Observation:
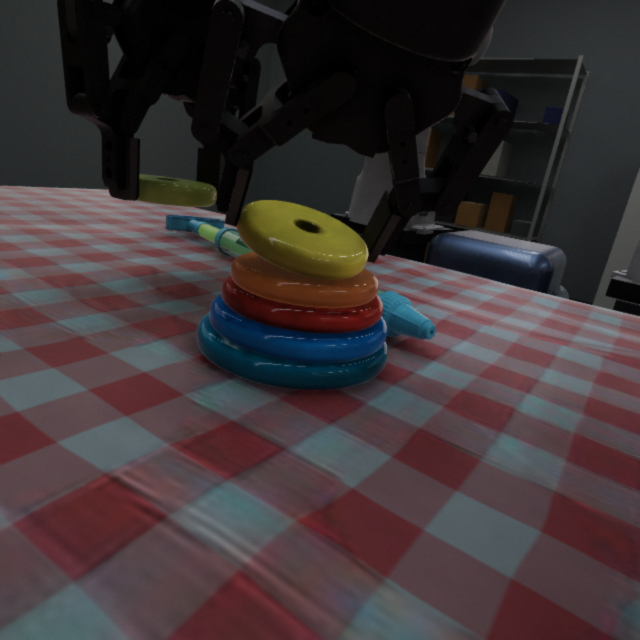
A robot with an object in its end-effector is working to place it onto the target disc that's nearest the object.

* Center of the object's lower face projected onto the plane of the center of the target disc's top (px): [297, 266]
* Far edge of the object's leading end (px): [305, 227]
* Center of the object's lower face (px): [300, 248]
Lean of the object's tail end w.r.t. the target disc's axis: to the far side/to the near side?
Near side
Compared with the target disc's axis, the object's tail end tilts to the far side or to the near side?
Near side
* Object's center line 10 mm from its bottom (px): [305, 232]
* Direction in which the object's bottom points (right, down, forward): [-0.32, 0.81, 0.49]
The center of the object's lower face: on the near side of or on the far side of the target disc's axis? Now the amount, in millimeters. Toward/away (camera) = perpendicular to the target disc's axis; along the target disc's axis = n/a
Unclear from this view: somewhere between 11 mm to the near side and 1 mm to the far side. A closer look or another angle would help.
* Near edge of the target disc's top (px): [305, 283]
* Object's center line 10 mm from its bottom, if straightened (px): [302, 230]
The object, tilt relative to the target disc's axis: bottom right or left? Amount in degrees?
Left, 10.6°
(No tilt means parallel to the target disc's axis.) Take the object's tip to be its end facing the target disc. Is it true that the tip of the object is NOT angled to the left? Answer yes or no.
no
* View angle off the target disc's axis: 77.9°
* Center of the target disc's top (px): [306, 266]
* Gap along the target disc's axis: 11 mm
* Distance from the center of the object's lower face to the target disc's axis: 7 mm
